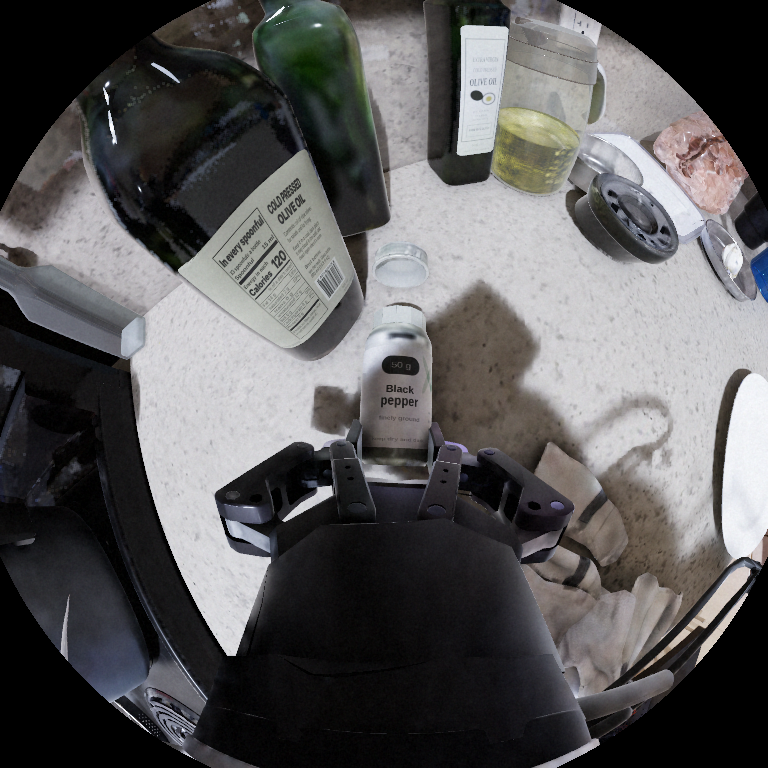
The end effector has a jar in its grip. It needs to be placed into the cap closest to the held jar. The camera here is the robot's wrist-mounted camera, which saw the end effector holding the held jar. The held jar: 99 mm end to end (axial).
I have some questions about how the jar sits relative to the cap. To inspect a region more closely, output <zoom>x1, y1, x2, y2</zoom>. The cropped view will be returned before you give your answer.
<zoom>270, 200, 560, 490</zoom>
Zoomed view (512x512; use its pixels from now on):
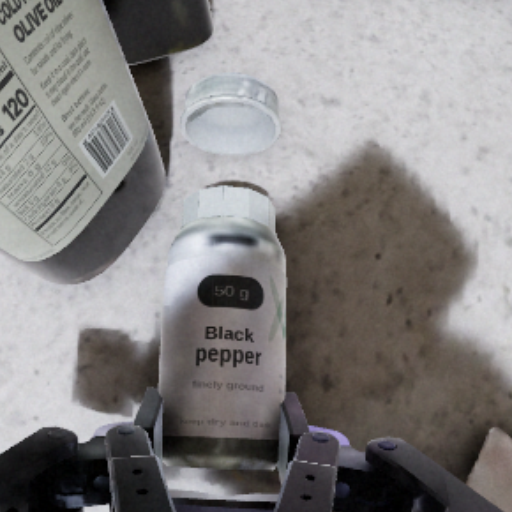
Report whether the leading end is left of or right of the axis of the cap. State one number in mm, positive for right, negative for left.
+0.2
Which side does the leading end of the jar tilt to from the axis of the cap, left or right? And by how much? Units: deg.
0°
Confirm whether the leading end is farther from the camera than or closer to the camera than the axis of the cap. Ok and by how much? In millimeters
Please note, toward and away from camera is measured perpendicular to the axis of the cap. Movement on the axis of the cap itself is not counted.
4.5 mm farther
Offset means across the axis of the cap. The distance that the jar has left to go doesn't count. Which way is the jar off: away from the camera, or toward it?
away
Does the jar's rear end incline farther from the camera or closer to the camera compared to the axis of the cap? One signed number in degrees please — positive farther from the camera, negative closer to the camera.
-1
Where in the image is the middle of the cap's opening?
[230, 128]
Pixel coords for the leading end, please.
[228, 209]
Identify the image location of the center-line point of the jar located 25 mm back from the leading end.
[226, 268]
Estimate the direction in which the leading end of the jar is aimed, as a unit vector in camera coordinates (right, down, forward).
[0.05, -0.96, 0.26]
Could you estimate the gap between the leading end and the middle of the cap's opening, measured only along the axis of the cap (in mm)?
36.6
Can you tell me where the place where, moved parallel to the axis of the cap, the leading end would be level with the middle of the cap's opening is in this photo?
[230, 134]
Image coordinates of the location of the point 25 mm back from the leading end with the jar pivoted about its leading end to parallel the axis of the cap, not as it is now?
[226, 268]
